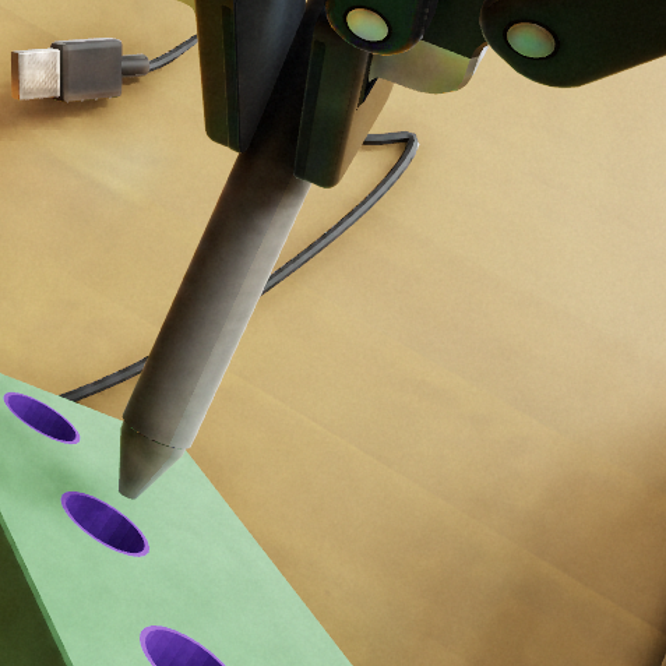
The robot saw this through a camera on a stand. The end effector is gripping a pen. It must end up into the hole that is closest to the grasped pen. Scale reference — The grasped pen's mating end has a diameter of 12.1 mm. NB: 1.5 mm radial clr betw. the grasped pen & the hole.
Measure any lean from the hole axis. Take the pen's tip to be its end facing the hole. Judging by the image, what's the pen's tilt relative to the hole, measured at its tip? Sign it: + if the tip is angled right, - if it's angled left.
8°
